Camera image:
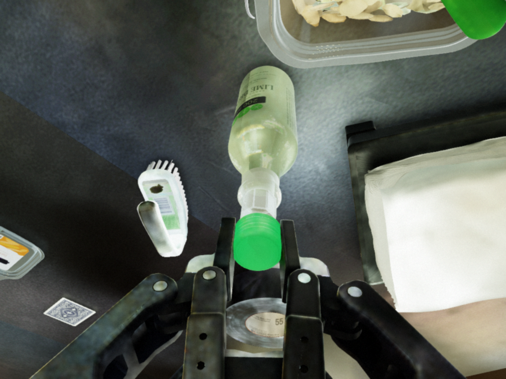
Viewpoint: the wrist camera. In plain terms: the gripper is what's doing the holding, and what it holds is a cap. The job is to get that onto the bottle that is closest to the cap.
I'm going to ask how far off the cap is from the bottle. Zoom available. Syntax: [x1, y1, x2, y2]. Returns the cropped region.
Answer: [220, 180, 320, 280]
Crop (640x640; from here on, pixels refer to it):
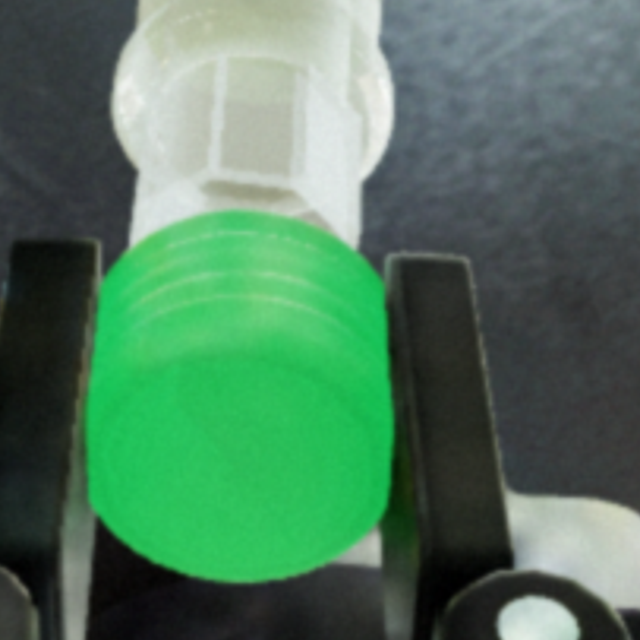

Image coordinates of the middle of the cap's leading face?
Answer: (244, 324)

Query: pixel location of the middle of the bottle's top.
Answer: (241, 252)

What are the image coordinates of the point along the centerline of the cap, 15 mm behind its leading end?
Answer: (238, 443)

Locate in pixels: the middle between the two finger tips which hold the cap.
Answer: (238, 336)

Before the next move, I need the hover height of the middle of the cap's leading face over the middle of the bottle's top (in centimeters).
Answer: 0.5 cm

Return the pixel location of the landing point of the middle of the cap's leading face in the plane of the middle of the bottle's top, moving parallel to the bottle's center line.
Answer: (247, 281)

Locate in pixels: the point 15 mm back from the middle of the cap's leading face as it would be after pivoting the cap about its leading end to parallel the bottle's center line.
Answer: (234, 470)

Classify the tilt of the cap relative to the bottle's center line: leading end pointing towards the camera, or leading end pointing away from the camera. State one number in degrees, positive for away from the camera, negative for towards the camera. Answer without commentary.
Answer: 11

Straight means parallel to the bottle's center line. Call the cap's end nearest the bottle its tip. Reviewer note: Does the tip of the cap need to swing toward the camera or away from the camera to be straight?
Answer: The tip needs to swing 11° toward the camera.

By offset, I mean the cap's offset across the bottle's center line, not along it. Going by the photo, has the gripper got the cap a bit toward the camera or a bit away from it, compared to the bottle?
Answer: A bit away from the camera, 4 mm.

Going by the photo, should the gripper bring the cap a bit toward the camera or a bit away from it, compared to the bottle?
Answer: A bit toward the camera, 4 mm.

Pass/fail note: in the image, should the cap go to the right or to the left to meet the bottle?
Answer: To the left

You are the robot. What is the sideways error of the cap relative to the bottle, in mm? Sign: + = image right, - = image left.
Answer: +1 mm
